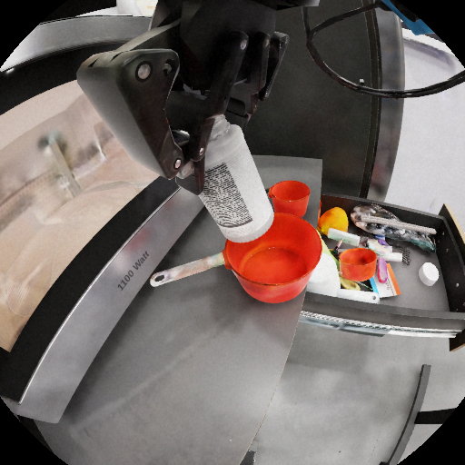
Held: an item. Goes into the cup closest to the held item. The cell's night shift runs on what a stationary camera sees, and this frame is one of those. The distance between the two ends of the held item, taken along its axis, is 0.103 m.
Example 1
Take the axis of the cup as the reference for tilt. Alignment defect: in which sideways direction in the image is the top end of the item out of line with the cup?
Left
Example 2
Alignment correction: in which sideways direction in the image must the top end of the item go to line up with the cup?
Right
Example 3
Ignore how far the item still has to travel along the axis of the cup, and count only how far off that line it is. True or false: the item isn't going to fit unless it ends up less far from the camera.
True
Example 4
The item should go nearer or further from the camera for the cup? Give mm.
Nearer, 17.7 mm.
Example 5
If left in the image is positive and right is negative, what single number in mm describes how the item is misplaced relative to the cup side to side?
+21.4 mm
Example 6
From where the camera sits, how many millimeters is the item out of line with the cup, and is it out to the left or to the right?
21.4 mm, to the left
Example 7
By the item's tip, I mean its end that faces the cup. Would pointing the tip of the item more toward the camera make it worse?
No
